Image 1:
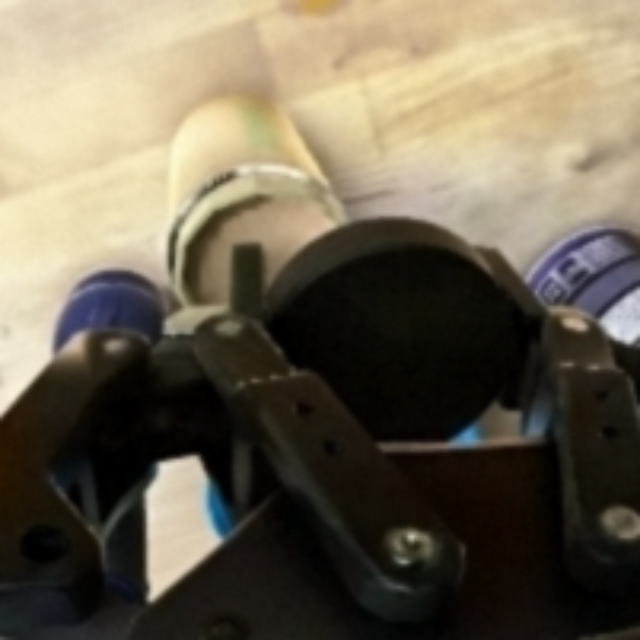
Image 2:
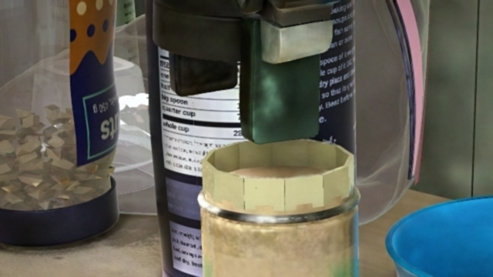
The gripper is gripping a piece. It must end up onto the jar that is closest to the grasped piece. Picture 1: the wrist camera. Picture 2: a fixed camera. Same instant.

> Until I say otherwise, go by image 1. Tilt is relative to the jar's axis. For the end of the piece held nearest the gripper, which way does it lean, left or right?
left
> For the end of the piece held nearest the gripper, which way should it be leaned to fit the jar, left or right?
right
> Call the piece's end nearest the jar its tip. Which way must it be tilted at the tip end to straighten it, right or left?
left
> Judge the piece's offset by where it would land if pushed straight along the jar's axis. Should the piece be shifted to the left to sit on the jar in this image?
Yes
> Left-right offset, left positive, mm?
-20 mm
